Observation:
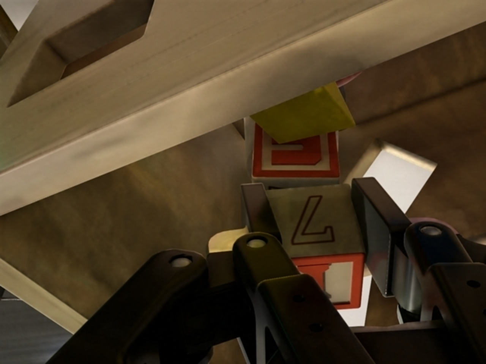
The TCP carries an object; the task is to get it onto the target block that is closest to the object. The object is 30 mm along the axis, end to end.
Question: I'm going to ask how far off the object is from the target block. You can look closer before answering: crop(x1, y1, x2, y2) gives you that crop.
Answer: crop(200, 160, 380, 340)
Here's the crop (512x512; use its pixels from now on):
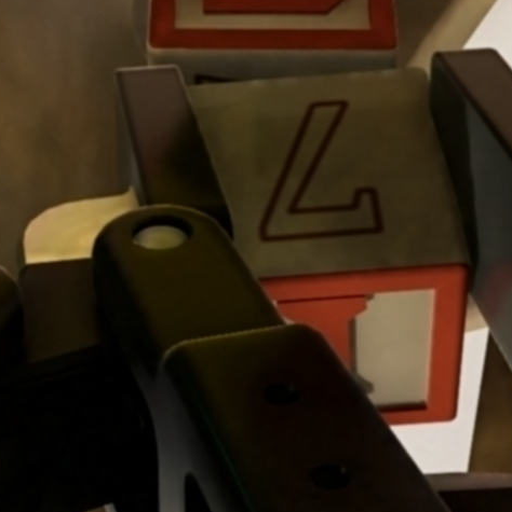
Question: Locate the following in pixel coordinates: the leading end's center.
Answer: [300, 158]
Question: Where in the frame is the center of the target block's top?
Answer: [269, 132]
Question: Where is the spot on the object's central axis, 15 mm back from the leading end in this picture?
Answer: [313, 252]
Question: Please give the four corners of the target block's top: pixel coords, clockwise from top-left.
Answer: [145, 46], [401, 47], [382, 209], [153, 207]
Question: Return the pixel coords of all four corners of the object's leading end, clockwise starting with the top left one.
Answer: [171, 82], [427, 61], [418, 226], [188, 243]
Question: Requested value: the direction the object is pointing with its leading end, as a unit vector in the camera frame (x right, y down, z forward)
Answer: [-0.02, -0.69, 0.72]
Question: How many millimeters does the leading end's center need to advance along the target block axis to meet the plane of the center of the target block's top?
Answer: 3 mm
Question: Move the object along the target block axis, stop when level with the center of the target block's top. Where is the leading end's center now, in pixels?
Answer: [300, 139]
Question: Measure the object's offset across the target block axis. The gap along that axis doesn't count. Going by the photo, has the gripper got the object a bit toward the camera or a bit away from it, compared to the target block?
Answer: A bit away from the camera, 2 mm.
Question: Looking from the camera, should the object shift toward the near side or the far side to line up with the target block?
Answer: Near side
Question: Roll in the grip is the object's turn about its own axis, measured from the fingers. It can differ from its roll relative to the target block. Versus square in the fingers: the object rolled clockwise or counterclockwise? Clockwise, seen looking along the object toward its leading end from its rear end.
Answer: counterclockwise
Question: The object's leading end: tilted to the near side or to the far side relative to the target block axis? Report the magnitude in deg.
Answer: 1° to the far side
